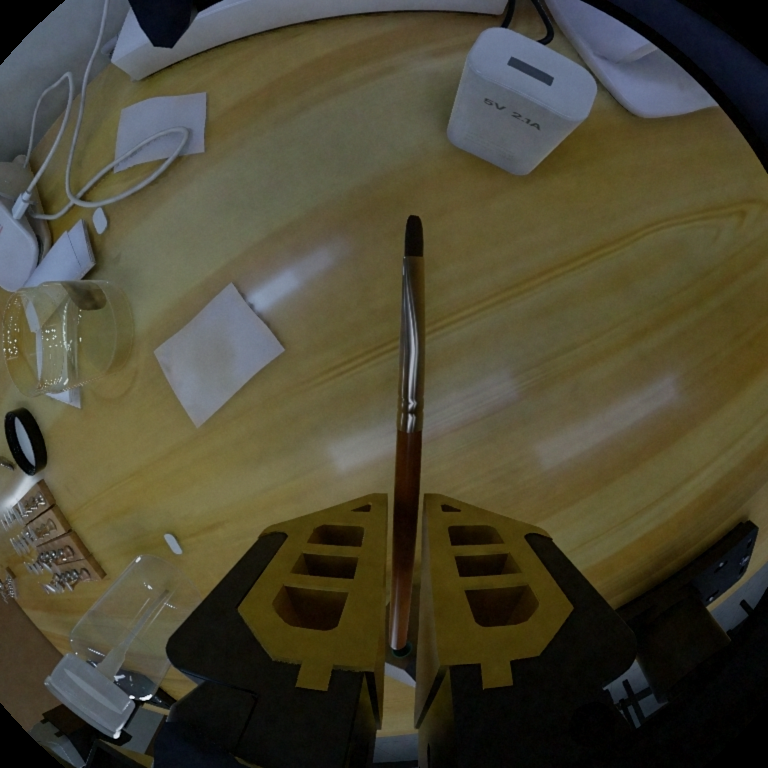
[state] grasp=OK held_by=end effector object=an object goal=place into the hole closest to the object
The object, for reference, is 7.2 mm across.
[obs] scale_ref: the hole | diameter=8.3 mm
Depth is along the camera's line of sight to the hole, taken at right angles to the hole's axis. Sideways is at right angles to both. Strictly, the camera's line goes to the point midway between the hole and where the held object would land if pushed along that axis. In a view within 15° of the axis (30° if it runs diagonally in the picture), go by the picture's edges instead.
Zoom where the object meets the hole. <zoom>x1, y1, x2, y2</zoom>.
<zoom>330, 580, 430, 680</zoom>
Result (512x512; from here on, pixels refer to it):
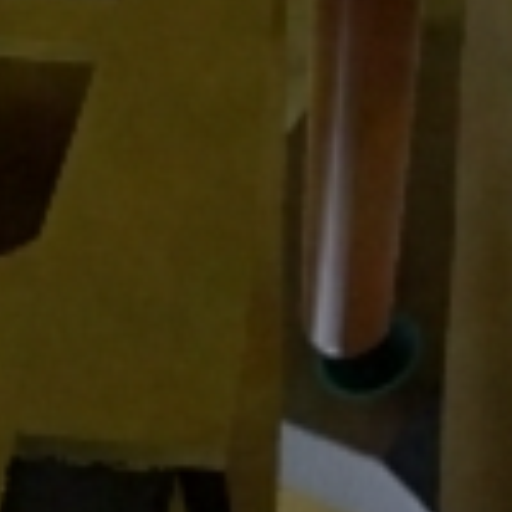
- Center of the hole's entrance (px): [368, 353]
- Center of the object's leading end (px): [344, 329]
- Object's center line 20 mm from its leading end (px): [352, 220]
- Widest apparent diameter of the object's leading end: 82 px
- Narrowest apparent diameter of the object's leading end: 66 px
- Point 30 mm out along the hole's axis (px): [214, 166]
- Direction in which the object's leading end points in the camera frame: [0.00, 0.94, 0.35]
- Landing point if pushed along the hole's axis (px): [366, 354]
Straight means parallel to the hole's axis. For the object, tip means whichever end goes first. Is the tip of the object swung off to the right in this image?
No.
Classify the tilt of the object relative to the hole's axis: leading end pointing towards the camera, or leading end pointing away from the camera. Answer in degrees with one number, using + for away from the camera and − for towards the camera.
20
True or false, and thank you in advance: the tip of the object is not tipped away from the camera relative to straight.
False
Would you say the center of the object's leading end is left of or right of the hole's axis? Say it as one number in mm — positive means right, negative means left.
-0.2
